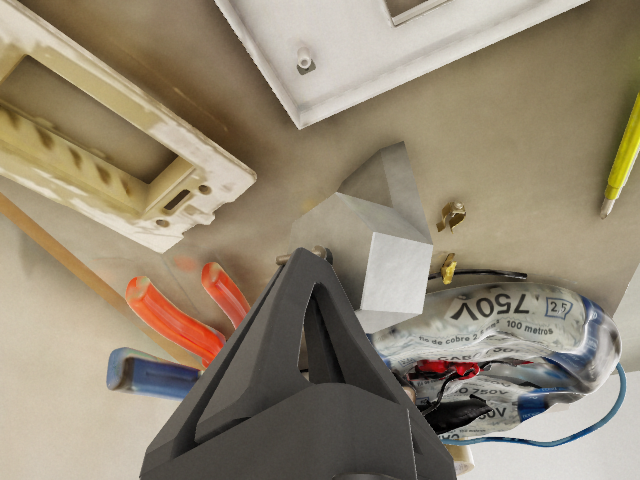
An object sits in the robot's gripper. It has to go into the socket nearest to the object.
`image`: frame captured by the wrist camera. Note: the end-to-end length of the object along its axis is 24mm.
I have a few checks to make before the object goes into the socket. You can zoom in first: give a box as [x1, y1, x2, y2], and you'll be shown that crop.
[260, 190, 370, 300]
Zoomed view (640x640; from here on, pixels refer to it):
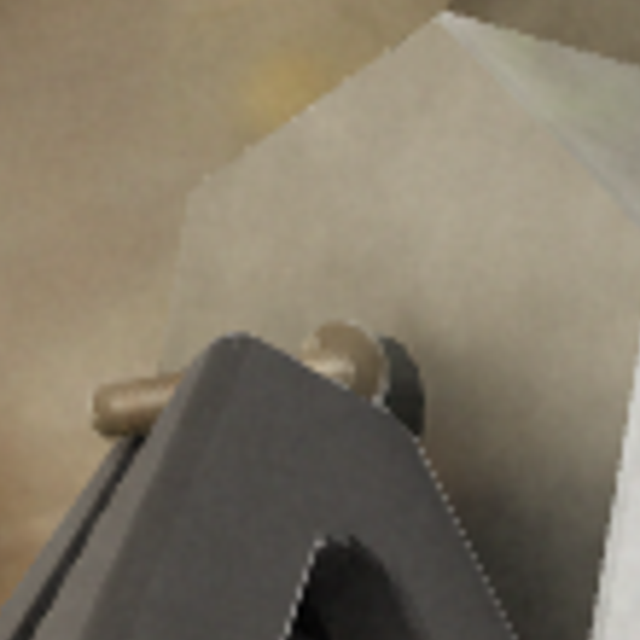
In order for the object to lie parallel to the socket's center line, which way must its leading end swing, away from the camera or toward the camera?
toward
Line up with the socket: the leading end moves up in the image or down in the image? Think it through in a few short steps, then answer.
Leading end at [356, 368], socket at [366, 416]
Gap along the axis ≈ 1.3 mm
Pushed straight in, it lands at [371, 371]
Its miss has a component of 45.4 px up in the image
Scale that way ≈ 15.75 px/mm
Offset = 45.4 / 15.75 = 2.9 mm
So: down
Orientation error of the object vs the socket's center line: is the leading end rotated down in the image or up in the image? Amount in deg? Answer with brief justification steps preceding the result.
Leading end at [356, 368]
20 mm back along its center line: [147, 405]
If it were straight, that would be at [103, 326]
The difference has a component of 70.4 px down in the image
At about 17.23 px/mm, that's 70.4 / 17.23 = 4.1 mm
Its back end leans asin(4.1 / 20) = 12° that way, so its leading end points up in the image
So: 12° up
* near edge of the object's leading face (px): [396, 372]
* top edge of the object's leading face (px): [358, 319]
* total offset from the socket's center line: 2.9 mm
